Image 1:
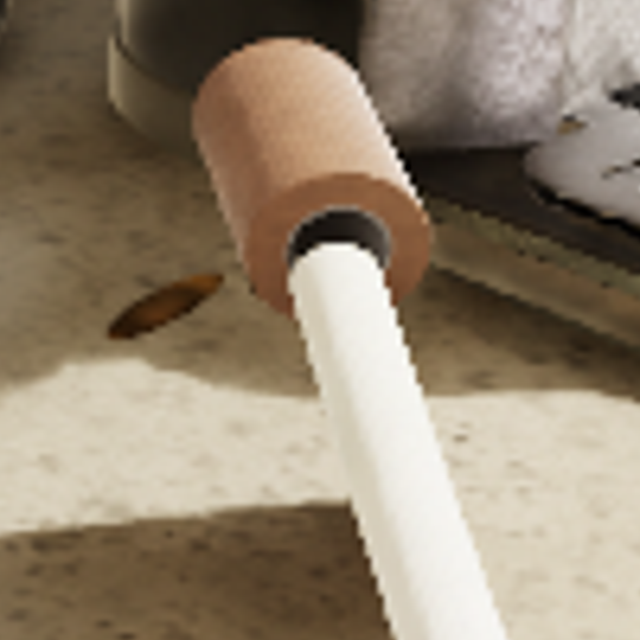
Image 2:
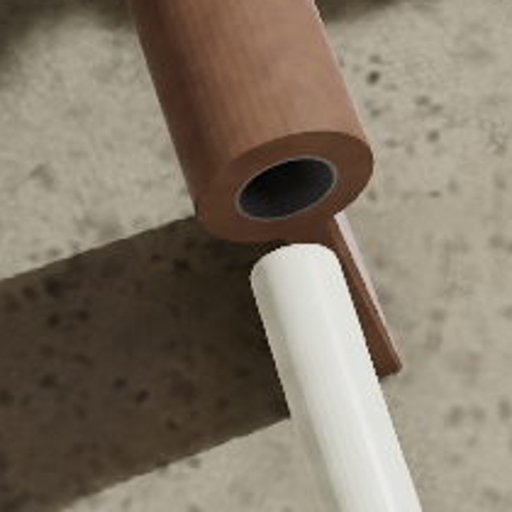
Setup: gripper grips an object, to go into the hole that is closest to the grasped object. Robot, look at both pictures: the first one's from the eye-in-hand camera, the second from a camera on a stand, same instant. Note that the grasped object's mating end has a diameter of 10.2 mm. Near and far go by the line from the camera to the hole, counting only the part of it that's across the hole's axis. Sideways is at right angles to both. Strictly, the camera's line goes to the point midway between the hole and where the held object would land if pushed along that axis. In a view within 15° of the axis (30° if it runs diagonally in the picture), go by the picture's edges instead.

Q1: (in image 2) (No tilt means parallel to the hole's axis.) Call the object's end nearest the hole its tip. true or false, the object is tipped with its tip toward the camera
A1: true
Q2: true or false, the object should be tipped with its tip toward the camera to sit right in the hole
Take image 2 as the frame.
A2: false
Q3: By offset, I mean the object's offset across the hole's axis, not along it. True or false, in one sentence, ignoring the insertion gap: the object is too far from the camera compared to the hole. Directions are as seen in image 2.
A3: False, it is not too far from the camera.
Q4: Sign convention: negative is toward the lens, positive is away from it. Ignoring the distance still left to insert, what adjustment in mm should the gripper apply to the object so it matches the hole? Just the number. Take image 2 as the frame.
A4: 3
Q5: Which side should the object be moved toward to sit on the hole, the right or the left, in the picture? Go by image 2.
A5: right
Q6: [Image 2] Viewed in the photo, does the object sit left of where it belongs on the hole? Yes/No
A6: Yes
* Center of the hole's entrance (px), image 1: (338, 250)
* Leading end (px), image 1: (333, 272)
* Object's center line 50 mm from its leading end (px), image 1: (407, 550)
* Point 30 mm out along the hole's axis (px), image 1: (391, 375)
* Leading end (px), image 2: (289, 257)
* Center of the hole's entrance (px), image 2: (286, 189)
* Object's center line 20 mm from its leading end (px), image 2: (340, 424)
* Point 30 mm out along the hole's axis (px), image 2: (369, 418)
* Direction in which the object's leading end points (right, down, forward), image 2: [-0.26, -0.92, 0.28]
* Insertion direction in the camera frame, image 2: [-0.29, -0.88, 0.38]
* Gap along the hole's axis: 10 mm
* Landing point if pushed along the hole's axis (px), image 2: (263, 184)
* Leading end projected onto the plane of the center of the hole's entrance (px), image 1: (316, 234)
